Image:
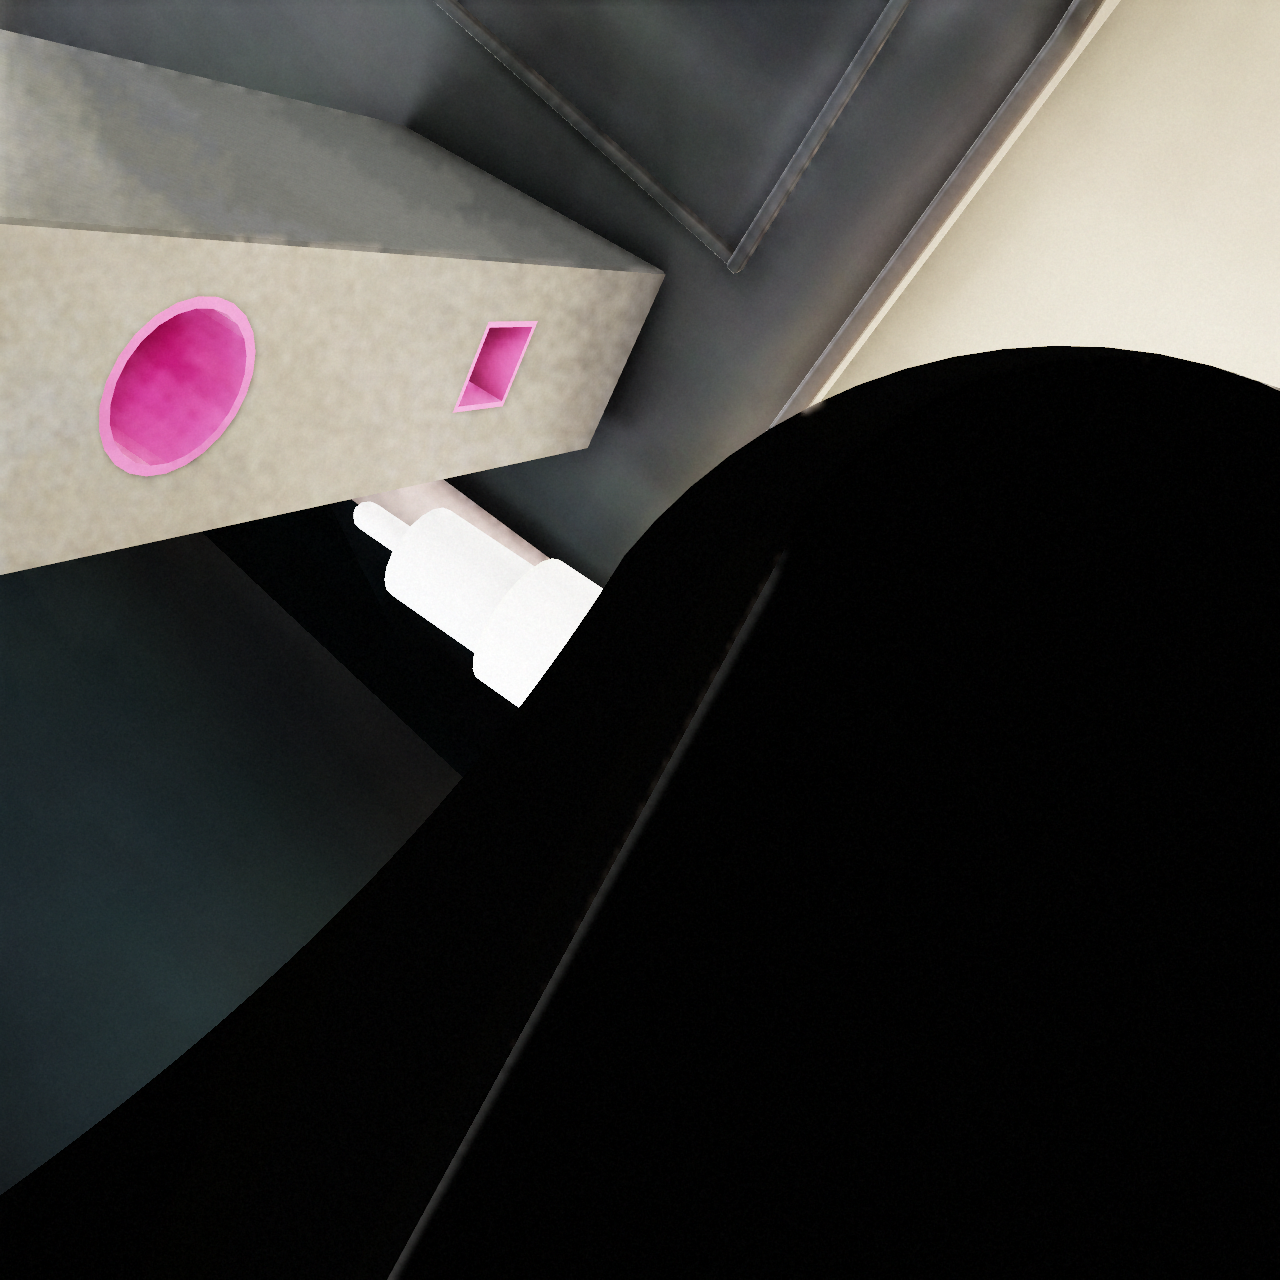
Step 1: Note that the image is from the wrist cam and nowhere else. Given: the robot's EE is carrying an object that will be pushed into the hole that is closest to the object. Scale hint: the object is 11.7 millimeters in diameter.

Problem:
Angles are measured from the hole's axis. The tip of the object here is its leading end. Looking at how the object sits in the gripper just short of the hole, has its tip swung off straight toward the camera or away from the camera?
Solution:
Its tip has swung 2° away from the camera.
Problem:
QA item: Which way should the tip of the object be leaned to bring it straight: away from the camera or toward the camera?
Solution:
The tip should be leaned 2° toward the camera.
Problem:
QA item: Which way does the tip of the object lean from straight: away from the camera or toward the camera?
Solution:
The tip leans 2° away from the camera.
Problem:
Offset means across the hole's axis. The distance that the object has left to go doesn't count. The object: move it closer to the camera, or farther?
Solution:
Closer
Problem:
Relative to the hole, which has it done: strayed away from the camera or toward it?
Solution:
away
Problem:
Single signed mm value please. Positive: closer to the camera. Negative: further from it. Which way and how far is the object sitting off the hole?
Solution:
-4.4
